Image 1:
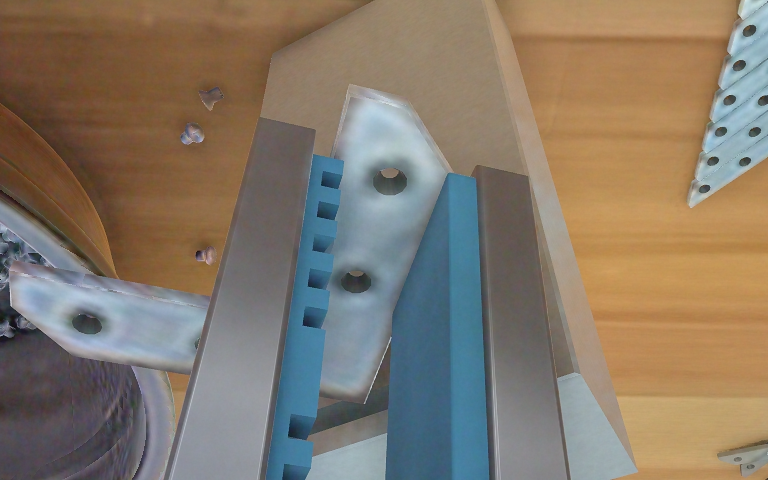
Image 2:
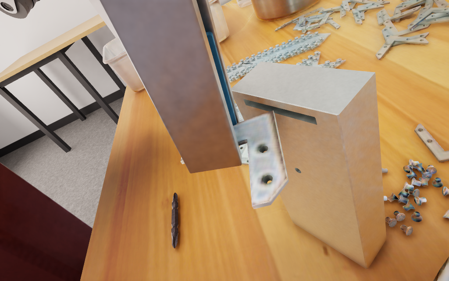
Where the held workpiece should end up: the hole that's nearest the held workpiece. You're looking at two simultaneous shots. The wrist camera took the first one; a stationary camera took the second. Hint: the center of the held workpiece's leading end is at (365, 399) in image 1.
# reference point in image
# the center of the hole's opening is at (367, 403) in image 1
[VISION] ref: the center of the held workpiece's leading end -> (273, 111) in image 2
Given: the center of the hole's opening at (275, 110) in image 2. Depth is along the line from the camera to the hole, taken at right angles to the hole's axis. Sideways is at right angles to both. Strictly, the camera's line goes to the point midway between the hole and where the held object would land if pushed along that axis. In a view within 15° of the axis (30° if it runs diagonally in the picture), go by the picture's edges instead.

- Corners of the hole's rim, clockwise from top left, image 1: (245, 433), (504, 344), (508, 368), (242, 457)
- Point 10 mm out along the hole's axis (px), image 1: (329, 363)
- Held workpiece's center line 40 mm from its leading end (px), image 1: (172, 193)
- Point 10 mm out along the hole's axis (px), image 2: (261, 125)
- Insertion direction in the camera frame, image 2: [0.68, -0.66, 0.32]
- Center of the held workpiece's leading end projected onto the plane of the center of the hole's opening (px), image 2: (275, 110)
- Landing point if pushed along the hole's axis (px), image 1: (368, 403)
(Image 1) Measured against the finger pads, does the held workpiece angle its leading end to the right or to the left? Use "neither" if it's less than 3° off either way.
Right
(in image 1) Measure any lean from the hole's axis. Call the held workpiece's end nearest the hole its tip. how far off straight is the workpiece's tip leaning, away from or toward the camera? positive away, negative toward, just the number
-2°
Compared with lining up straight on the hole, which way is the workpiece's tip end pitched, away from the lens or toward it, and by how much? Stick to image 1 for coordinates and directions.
Toward the lens, 2°
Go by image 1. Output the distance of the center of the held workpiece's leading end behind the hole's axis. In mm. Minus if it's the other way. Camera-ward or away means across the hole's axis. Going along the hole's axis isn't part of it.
-0.2
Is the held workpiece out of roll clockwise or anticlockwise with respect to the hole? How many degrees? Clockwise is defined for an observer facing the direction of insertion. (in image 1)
Anticlockwise, 1°
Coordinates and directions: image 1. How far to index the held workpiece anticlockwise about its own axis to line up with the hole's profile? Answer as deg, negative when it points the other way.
-1
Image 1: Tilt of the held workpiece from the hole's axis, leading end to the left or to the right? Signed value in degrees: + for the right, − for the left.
0
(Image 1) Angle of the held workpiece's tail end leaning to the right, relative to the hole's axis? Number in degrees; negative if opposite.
0
